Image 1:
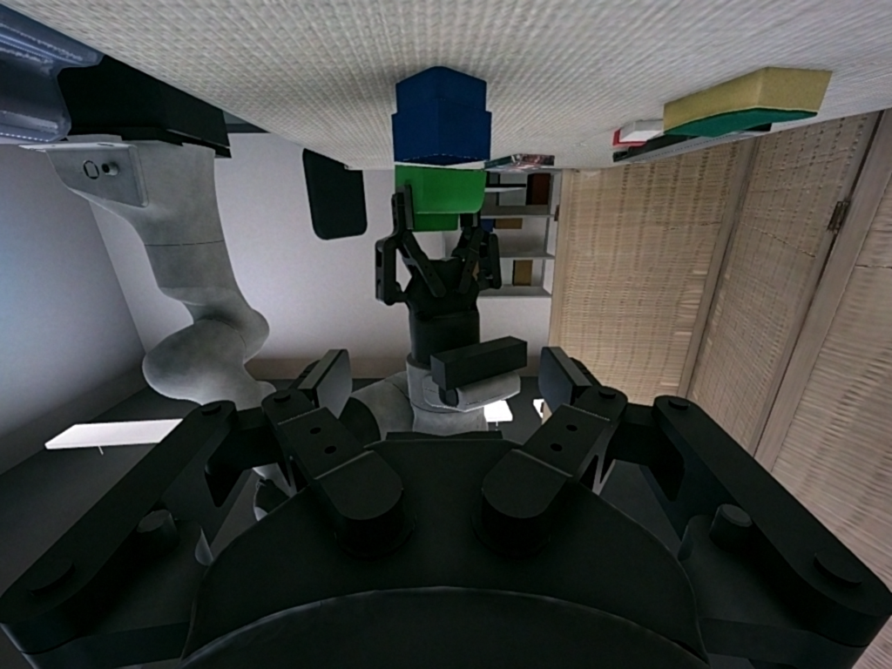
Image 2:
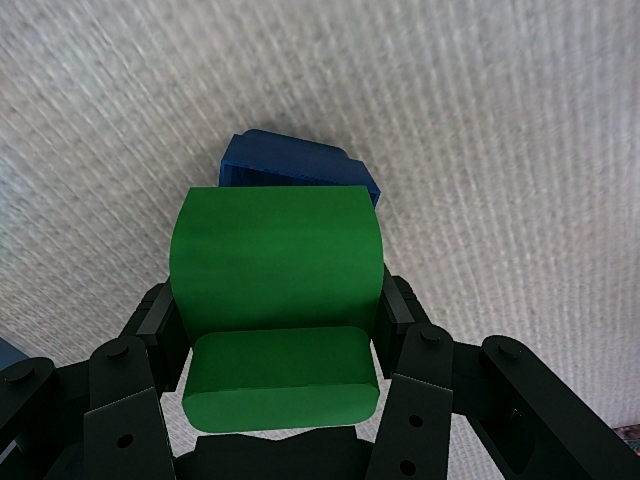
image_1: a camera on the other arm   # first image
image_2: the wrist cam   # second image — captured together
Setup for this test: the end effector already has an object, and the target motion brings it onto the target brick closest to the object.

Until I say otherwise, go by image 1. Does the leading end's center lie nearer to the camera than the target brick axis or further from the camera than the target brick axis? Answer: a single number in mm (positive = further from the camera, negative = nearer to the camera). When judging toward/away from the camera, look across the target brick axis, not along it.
-1.2
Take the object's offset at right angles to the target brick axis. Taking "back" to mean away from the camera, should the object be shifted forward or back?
back
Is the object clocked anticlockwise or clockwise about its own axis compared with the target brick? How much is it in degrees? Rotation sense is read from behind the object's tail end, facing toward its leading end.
13 deg anticlockwise
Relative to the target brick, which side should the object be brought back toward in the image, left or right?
Right
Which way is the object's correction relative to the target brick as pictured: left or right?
Right
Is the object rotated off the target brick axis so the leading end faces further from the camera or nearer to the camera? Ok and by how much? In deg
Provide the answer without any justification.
7 deg nearer
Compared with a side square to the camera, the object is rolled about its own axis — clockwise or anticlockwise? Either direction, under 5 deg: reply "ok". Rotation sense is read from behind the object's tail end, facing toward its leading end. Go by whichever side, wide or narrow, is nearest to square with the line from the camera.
Clockwise
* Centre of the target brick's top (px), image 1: (441, 161)
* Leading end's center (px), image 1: (439, 168)
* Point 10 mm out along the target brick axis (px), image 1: (442, 173)
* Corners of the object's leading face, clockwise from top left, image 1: (394, 164), (451, 168), (487, 171), (423, 167)
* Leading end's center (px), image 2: (283, 252)
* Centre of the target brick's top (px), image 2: (289, 244)
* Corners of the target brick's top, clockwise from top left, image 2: (221, 159), (381, 191), (339, 308), (207, 291)
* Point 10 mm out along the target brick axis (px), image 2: (289, 257)
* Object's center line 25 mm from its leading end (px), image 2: (282, 298)
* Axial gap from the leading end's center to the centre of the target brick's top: 5.8 mm
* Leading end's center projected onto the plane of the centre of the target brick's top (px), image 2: (283, 245)
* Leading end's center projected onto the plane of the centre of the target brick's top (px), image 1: (439, 160)
